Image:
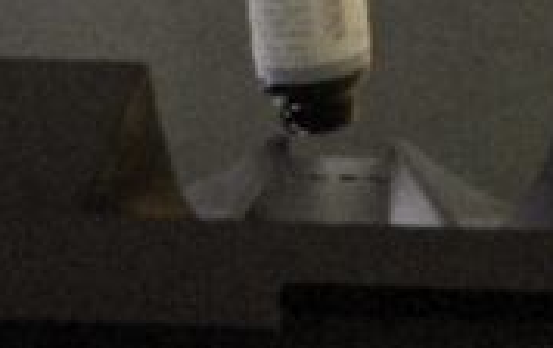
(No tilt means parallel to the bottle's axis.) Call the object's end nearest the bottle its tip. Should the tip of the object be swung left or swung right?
It should be swung left.

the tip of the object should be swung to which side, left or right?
left

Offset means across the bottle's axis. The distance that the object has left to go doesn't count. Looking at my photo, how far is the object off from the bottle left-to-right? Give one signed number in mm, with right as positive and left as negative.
+3.0 mm

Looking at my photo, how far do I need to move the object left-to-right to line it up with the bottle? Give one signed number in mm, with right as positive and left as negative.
-3.0 mm

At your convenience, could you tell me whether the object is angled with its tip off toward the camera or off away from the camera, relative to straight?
Away
